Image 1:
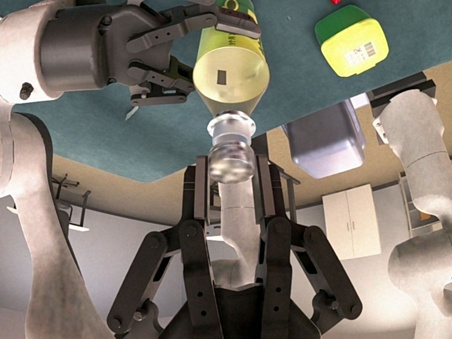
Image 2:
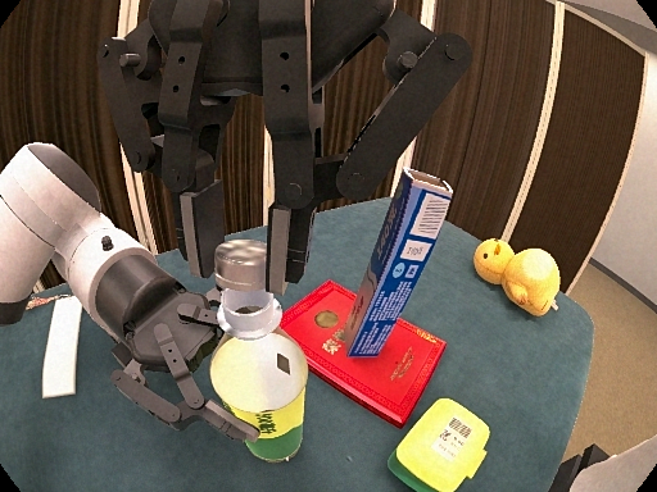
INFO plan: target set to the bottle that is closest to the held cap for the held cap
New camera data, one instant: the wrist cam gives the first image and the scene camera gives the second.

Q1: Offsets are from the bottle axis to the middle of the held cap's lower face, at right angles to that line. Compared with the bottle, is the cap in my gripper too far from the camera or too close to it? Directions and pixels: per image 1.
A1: It's too close to the camera.

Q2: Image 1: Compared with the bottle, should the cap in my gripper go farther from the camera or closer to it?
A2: It should go farther from the camera.

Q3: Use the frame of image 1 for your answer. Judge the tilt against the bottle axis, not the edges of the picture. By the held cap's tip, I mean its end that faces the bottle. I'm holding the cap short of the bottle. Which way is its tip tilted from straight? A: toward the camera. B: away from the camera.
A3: B

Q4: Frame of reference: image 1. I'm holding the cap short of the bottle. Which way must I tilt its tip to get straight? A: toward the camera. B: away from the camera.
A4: A

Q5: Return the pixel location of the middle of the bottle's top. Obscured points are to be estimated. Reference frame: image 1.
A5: x=231, y=143

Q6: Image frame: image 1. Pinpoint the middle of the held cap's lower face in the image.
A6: x=231, y=156

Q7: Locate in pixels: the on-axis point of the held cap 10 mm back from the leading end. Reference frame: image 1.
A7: x=231, y=169

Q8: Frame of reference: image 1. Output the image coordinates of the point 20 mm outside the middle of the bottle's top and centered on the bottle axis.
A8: x=232, y=172

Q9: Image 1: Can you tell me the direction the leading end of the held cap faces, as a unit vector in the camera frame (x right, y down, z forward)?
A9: [-0.03, -0.81, 0.59]

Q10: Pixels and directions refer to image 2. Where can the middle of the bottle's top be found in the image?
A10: x=247, y=296

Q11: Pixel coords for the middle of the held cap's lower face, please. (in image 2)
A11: x=245, y=275

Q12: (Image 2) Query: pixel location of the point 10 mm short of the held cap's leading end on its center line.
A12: x=246, y=254

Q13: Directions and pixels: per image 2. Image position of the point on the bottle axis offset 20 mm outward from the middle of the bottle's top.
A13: x=243, y=261

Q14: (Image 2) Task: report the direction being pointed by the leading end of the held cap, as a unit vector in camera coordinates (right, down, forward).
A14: [-0.15, 0.93, 0.34]

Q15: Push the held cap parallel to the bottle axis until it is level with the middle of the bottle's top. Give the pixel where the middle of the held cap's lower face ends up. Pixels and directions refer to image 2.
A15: x=247, y=292

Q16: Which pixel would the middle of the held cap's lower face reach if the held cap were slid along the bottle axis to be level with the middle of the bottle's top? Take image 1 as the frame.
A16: x=230, y=141

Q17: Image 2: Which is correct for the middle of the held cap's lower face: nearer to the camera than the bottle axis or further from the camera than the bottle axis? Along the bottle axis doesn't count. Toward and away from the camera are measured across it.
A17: Further

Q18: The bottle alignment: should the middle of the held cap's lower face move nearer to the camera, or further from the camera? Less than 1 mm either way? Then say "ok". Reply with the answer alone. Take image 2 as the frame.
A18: Nearer
